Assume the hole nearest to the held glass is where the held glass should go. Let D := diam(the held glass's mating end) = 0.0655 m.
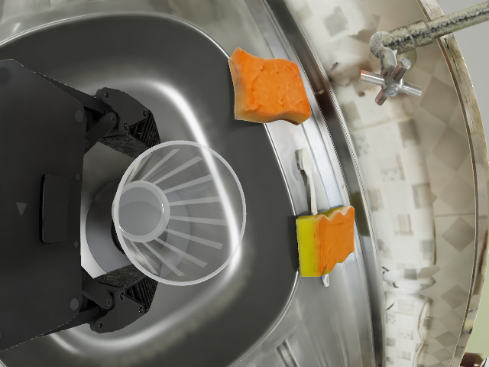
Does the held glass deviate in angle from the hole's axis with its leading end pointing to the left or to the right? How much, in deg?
4 degrees left
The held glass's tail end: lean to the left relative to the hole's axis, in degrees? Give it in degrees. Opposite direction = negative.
-4
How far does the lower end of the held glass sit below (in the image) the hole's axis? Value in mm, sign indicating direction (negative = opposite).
-21
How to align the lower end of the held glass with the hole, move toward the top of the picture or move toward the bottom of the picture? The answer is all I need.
Down
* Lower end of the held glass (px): (139, 211)
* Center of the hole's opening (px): (139, 230)
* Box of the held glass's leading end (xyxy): [112, 184, 164, 238]
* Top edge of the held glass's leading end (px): (140, 184)
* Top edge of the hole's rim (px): (140, 200)
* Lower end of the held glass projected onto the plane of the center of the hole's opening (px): (138, 211)
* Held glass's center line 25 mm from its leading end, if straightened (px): (143, 211)
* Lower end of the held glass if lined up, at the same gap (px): (140, 230)
